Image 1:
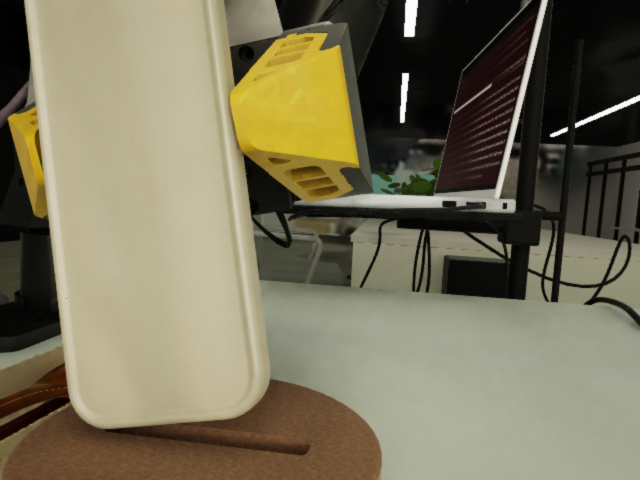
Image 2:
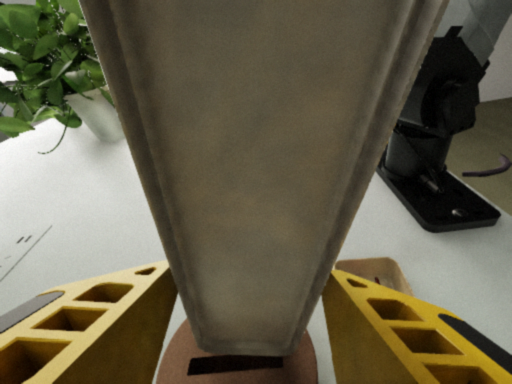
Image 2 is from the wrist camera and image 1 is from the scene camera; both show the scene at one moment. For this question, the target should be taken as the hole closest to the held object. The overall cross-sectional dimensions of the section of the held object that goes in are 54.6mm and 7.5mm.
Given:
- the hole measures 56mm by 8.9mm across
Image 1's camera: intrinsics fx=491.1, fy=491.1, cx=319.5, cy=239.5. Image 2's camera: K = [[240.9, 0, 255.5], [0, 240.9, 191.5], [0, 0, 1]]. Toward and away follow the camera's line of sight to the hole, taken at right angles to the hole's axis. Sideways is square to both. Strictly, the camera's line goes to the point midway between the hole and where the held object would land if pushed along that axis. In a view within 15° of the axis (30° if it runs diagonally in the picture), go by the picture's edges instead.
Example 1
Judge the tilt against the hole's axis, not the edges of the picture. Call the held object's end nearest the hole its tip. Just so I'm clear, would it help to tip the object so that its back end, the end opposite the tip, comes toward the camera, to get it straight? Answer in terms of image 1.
Yes

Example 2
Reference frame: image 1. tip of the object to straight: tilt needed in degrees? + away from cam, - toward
+9°

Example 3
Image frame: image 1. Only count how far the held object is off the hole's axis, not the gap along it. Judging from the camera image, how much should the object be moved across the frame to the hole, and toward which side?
9 mm toward the right

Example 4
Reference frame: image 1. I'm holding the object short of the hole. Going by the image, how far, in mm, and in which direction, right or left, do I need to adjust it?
9 mm, right

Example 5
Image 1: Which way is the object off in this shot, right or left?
It's off to the left.

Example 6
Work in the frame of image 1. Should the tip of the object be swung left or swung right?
It should be swung left.

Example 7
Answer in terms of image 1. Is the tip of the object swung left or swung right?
It's swung right.

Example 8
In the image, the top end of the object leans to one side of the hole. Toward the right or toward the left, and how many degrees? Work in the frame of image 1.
Toward the left, 9°

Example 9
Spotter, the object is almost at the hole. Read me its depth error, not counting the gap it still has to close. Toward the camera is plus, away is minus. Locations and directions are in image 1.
+2 mm
